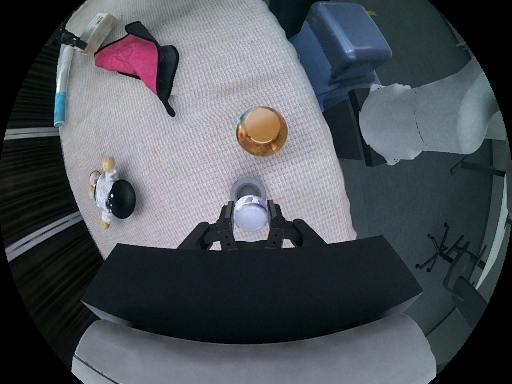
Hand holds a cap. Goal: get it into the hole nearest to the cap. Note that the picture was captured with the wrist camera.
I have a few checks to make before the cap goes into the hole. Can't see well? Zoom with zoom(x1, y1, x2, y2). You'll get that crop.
zoom(190, 150, 290, 250)
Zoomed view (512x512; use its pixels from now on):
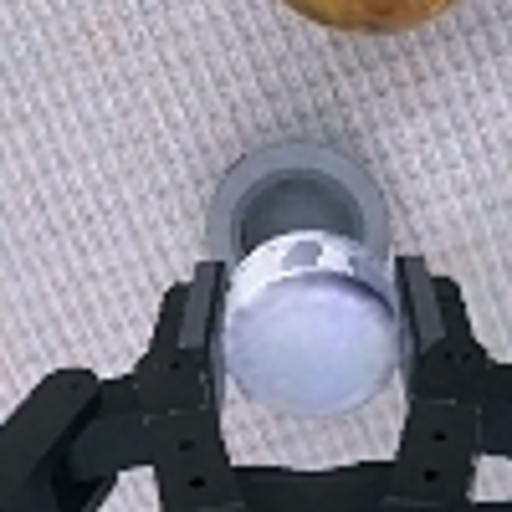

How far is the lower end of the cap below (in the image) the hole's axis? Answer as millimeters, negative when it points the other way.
-12.4

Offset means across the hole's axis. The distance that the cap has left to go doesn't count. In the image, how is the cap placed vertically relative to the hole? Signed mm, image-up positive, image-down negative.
+12.4 mm

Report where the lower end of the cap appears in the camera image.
(312, 308)

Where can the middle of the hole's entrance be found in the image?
(297, 234)

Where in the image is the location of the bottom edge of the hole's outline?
(298, 289)

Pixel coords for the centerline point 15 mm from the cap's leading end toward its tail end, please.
(312, 343)

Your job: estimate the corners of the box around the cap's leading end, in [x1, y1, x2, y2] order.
[227, 231, 398, 378]

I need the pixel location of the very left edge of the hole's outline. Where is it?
(240, 234)

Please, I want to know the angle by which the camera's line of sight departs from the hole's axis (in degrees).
14 degrees

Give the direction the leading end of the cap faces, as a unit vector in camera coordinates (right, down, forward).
[-0.01, -0.43, 0.90]

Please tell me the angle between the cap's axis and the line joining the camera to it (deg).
31 degrees

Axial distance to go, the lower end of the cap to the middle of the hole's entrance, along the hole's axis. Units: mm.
Can't tell exactly from nearly end-on: roughly 104 to 139 mm. A look from the side would help.

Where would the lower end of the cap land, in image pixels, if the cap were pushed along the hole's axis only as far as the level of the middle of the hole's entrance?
(315, 201)
